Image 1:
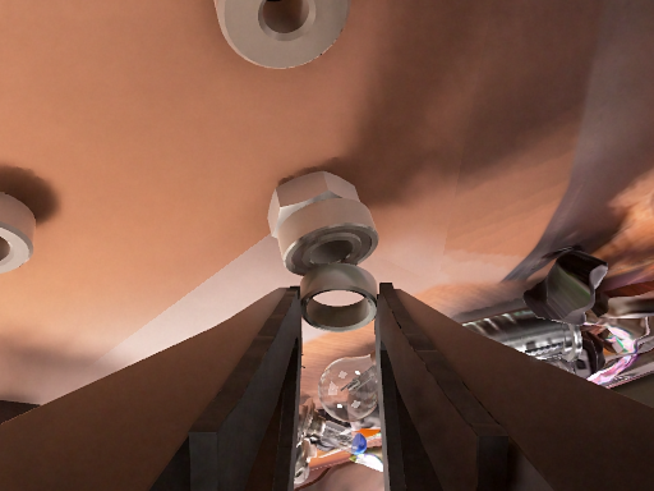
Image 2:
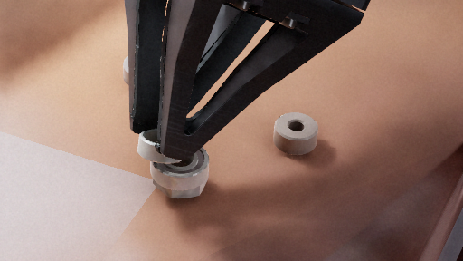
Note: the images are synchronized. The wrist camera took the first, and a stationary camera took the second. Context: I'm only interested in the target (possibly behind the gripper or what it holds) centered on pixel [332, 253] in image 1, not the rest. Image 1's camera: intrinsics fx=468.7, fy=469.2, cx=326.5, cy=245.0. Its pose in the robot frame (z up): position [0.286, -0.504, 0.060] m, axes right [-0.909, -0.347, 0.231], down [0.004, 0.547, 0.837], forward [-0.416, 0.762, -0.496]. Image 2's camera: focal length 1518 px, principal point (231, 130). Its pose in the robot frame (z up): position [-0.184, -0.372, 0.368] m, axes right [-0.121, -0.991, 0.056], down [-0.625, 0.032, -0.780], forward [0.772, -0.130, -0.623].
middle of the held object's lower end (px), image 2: (161, 154)
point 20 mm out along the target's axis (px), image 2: (182, 114)
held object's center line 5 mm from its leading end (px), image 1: (338, 304)
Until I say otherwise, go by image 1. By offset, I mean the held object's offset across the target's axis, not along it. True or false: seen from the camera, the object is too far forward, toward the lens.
False
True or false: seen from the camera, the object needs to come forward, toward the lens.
True
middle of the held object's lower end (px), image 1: (338, 286)
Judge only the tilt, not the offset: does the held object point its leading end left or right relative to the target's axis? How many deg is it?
11 degrees right
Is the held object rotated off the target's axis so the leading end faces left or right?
right
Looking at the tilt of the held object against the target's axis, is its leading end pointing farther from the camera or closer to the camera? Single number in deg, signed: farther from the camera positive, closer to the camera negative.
14
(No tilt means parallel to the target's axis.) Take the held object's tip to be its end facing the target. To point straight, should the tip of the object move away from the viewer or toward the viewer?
toward
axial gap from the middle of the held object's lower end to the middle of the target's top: 4 mm
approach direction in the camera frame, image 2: [-0.06, 0.78, 0.62]
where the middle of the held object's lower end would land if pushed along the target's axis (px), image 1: (333, 270)
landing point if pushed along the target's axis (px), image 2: (161, 163)
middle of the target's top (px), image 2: (180, 157)
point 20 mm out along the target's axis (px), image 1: (356, 340)
